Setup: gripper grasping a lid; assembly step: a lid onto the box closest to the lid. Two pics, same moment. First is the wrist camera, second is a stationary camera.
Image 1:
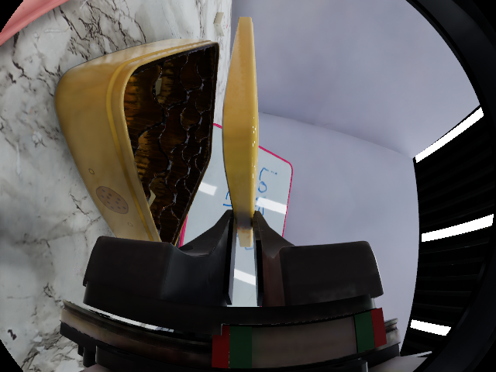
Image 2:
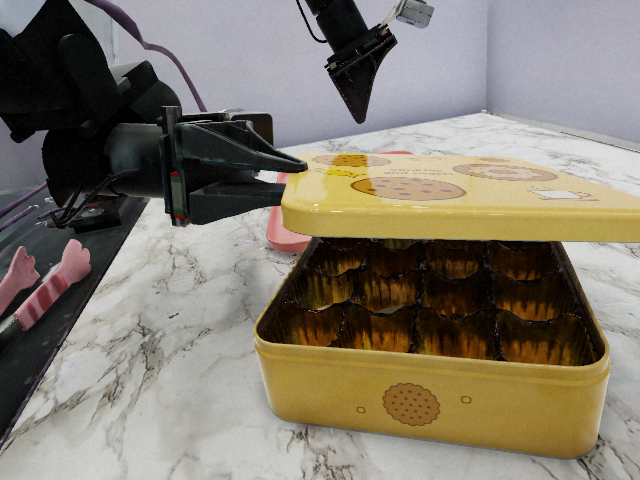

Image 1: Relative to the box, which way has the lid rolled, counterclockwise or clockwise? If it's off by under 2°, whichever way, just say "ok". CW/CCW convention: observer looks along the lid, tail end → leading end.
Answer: counterclockwise
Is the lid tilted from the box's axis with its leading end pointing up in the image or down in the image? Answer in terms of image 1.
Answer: down
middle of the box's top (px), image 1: (190, 139)
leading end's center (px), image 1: (238, 132)
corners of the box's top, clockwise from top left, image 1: (116, 71), (221, 40), (211, 158), (169, 263)
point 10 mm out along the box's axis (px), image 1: (200, 141)
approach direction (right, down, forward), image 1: [-0.98, -0.20, -0.01]
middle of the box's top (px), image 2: (420, 264)
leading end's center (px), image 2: (433, 193)
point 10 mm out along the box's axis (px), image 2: (419, 251)
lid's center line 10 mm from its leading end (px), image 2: (435, 178)
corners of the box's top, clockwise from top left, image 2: (325, 214), (547, 209), (624, 373), (240, 342)
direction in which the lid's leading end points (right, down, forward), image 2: [-0.02, 0.95, 0.32]
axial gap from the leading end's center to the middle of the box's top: 46 mm
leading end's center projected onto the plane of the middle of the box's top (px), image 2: (435, 256)
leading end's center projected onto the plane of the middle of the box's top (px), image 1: (193, 125)
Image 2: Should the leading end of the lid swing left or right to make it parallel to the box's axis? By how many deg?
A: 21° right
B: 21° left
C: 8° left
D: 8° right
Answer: D
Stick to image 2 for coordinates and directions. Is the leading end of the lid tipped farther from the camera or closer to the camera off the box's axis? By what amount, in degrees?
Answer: 8° closer
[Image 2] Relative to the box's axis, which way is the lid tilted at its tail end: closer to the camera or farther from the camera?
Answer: farther
